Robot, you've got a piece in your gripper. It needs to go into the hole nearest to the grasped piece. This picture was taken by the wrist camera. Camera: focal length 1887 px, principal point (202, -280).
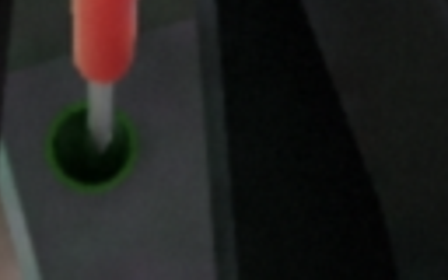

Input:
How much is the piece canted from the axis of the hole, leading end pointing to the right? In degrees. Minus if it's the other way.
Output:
+1
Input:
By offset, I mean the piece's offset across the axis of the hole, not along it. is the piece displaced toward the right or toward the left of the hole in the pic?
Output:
toward the right
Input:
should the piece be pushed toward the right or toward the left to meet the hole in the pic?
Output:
toward the left
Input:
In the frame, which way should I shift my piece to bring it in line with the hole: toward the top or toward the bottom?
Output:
top
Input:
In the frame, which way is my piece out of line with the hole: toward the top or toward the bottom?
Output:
bottom
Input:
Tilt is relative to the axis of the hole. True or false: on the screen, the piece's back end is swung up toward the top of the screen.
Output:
True
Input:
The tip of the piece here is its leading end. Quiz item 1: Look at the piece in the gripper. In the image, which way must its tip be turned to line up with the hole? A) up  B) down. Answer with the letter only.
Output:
A
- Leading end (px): (101, 147)
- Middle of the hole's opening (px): (91, 146)
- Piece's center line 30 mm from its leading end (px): (104, 19)
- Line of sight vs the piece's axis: 19 degrees
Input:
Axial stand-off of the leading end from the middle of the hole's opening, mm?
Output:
Can't tell exactly from nearly end-on: roughly 0 to 17 mm. A look from the side would settle it.
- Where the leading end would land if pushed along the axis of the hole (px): (99, 164)
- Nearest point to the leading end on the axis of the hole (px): (93, 129)
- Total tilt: 5 degrees
